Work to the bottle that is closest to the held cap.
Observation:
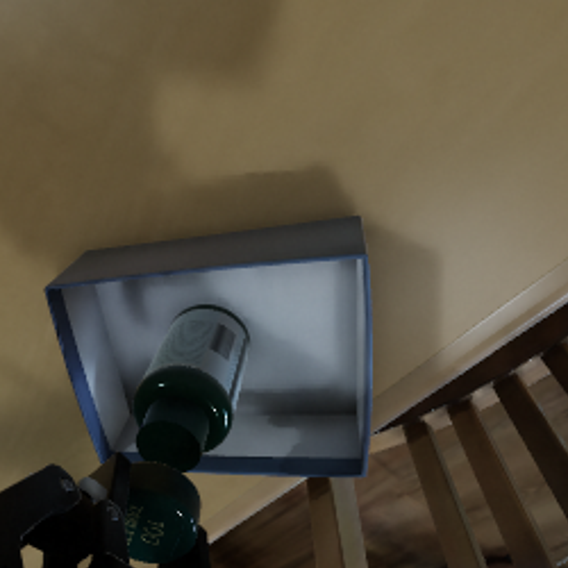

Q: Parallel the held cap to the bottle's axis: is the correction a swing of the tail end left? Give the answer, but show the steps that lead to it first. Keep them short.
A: Leading end at x=153, y=498
10 mm back along its center line: x=148, y=515
If it were straight, that would be at x=146, y=516
The difference has a component of 1.5 px right
At about 2.54 px/mm, that's 1.5 / 2.54 = 0.6 mm
Its tail end leans asin(0.6 / 10) = 3° that way, so its leading end points left
So: yes

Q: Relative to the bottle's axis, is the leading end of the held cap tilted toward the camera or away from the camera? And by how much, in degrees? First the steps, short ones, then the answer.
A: If it were straight, the held cap would be seen about 49° from end-on
It's seen about 45° from end-on
Its tail end leans 49 - 45 = 4° toward the camera, so its leading end points away from the camera
So: away, 4°

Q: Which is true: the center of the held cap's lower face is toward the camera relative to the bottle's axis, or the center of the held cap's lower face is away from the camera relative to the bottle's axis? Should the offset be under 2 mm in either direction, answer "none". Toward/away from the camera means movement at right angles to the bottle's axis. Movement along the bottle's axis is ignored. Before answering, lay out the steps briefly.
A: Leading end at x=153, y=498, bottle at x=167, y=448
Gap along the axis ≈ 30.3 mm
Pushed straight on, it lands at x=171, y=450
Its miss has a component of 0.9 px away from the camera
Scale that way ≈ 1.6 px/mm
Offset = 0.9 / 1.6 = 0.6 mm
So: none

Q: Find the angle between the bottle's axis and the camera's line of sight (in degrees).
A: 43°
